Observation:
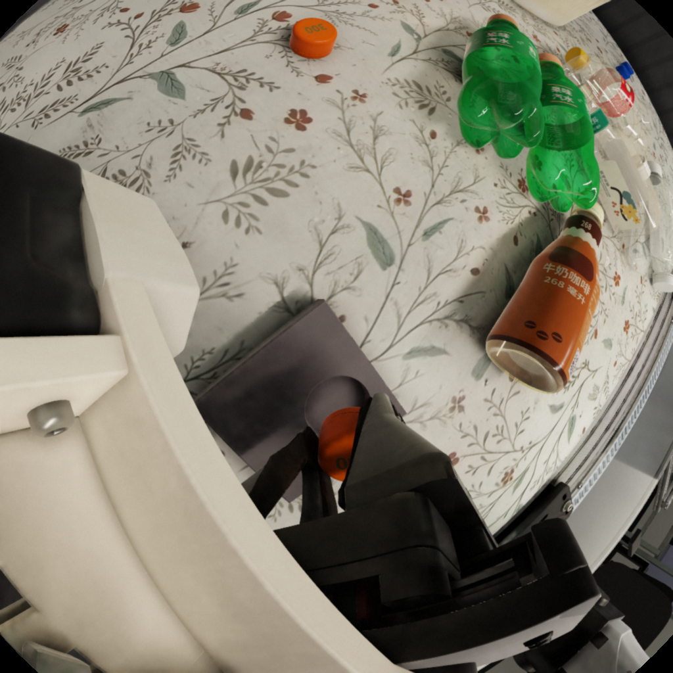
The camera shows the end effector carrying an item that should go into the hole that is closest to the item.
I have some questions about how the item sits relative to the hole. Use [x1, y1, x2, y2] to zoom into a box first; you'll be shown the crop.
[250, 350, 400, 500]
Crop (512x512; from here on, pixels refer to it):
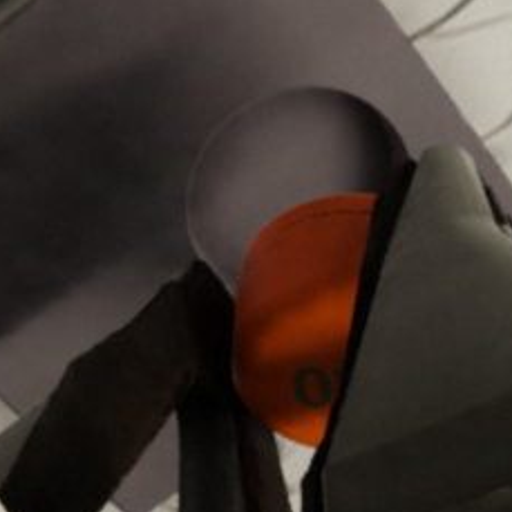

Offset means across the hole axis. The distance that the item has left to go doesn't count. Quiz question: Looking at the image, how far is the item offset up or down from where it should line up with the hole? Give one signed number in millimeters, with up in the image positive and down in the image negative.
-2 mm

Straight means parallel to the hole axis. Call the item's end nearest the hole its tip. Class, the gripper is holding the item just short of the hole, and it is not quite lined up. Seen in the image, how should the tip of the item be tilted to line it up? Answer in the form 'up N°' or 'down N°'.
down 15.7°

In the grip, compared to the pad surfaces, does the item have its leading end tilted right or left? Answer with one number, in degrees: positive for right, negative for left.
-0.1

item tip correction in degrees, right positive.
-14.2

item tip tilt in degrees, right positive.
14.2
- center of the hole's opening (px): (302, 200)
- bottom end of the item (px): (353, 285)
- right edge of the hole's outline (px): (413, 190)
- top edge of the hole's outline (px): (302, 86)
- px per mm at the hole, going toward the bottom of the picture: 6.1
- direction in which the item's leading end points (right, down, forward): [0.03, -0.39, 0.92]
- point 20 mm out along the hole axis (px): (336, 249)
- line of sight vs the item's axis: 40.7°
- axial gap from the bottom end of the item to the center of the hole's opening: 27 mm
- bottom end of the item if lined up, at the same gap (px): (351, 270)
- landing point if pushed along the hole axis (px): (304, 213)
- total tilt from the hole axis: 21.5°
